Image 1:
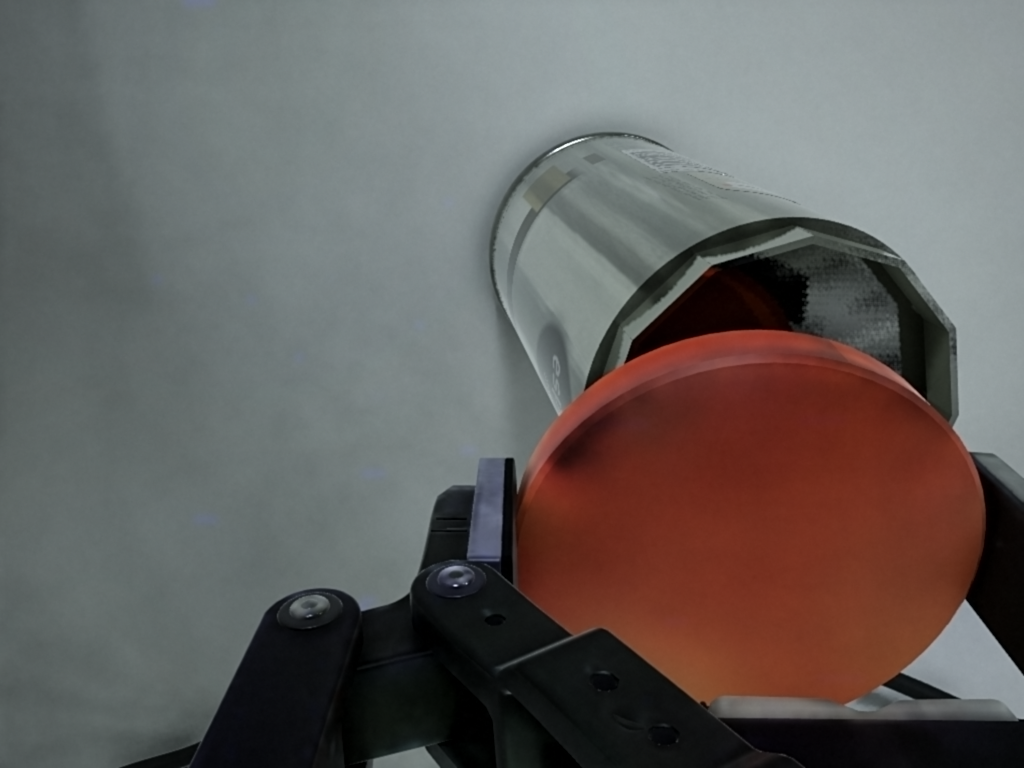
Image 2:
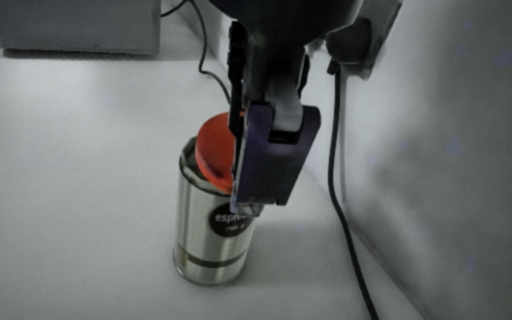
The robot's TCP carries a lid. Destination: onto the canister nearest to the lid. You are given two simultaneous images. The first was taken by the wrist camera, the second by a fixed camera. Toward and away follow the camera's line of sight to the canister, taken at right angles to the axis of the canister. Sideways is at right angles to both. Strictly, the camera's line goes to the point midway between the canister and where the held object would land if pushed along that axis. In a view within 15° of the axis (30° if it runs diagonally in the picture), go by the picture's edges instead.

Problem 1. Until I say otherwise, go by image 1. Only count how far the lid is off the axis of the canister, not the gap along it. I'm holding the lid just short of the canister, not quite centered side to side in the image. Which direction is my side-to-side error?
Leftward.
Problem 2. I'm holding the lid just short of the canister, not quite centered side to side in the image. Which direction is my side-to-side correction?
Rightward.
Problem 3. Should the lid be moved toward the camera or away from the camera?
toward the camera
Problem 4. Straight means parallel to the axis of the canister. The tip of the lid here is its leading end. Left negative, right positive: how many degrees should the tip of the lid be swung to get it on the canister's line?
-10°
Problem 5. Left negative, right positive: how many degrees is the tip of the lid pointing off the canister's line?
10°
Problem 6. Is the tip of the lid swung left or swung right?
It's swung right.
